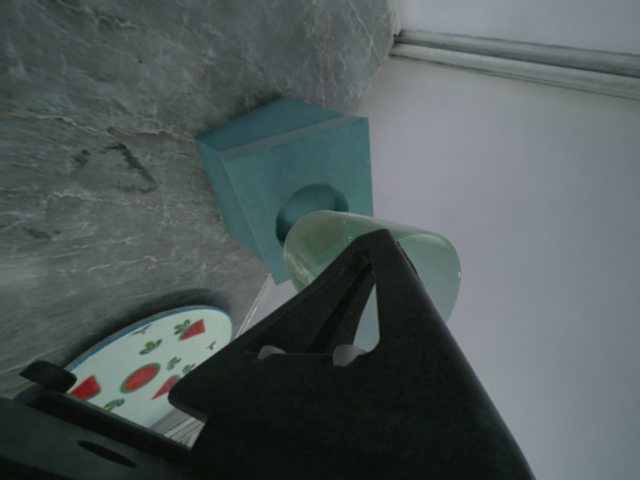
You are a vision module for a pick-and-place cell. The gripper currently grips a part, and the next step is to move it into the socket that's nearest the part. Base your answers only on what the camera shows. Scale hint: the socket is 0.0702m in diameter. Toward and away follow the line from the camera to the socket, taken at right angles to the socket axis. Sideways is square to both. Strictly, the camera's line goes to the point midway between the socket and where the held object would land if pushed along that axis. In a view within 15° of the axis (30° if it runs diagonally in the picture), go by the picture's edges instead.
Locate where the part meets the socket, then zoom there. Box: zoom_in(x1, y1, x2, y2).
zoom_in(190, 110, 420, 340)
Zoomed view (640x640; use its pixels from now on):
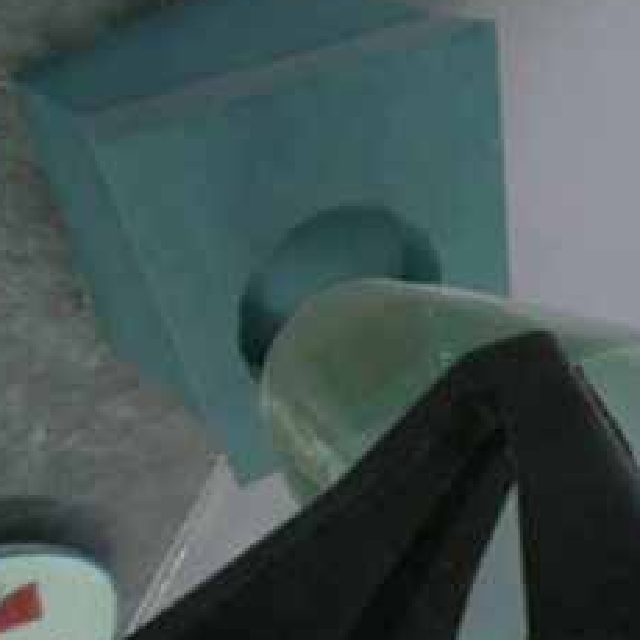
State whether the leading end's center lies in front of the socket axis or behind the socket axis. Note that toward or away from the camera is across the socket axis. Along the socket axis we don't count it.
Behind
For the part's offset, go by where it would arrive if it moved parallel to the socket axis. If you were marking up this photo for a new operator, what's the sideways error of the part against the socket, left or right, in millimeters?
Left, 10.8 mm
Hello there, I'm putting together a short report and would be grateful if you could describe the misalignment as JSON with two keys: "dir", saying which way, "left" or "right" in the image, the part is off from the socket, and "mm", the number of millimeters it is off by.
{"dir": "left", "mm": 10.8}
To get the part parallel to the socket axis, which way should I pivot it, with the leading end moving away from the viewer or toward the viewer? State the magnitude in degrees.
Toward, 7°
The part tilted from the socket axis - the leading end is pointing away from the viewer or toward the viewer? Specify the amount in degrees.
Away, 7°
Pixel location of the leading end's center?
(358, 379)
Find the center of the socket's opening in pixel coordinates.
(347, 315)
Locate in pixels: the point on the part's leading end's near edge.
(292, 313)
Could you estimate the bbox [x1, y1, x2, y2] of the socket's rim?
[238, 205, 442, 411]
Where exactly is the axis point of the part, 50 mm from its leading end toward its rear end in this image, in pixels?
(451, 457)
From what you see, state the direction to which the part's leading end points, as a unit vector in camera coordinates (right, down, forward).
[-0.42, -0.33, 0.84]
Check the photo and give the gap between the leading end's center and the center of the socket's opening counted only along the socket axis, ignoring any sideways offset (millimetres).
21.9 mm
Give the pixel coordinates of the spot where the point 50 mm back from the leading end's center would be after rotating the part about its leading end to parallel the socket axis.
(451, 483)
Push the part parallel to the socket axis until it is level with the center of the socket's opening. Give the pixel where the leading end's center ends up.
(328, 345)
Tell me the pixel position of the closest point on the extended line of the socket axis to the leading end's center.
(379, 346)
